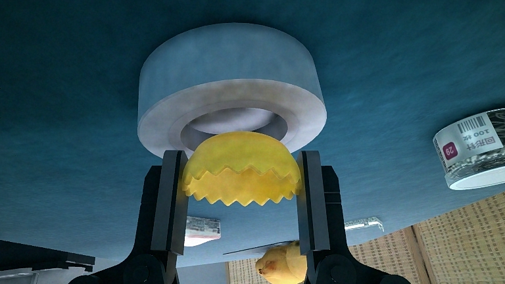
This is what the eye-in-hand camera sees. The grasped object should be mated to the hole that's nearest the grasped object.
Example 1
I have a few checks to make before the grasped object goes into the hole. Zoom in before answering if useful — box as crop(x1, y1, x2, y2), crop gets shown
crop(130, 34, 380, 284)
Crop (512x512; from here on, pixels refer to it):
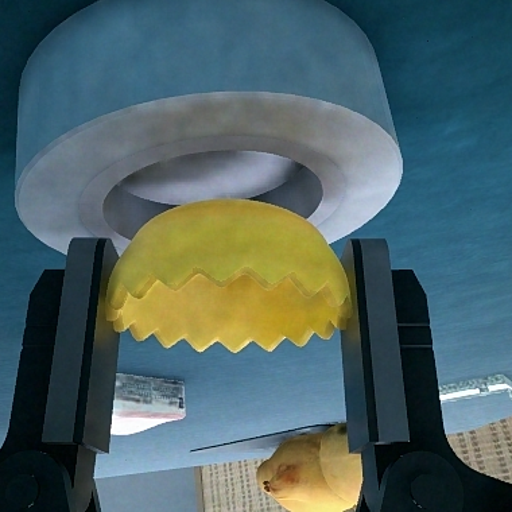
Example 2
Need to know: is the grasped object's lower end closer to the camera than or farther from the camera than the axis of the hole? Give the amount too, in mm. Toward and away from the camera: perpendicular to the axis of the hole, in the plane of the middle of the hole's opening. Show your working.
Leading end at (230, 227), hole at (214, 208)
Gap along the axis ≈ 5.9 mm
Pushed straight in, it lands at (227, 201)
Its miss has a component of 5.3 px closer to the camera
Scale that way ≈ 2.1 px/mm
Offset = 5.3 / 2.1 = 2.5 mm
=> closer, 2.5 mm
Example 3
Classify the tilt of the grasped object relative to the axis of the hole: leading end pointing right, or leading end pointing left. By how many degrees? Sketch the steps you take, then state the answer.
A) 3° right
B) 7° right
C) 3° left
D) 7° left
Leading end at (230, 227)
20 mm back along its center line: (229, 321)
If it were straight, that would be at (241, 321)
The difference has a component of 11.9 px left
At about 5.21 px/mm, that's 11.9 / 5.21 = 2.3 mm
Its rear end leans asin(2.3 / 20) = 7° that way, so its leading end points right
=> B
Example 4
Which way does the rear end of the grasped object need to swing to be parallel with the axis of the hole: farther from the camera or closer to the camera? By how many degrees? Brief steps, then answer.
If it were straight, the grasped object would be seen about 66° from end-on
It's seen about 66° from end-on
Its rear end leans 66 - 66 = 0°
=> 0°
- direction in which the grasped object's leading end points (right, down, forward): [0.00, -0.91, 0.42]
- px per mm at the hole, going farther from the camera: 2.1
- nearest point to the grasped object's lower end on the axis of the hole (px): (217, 233)
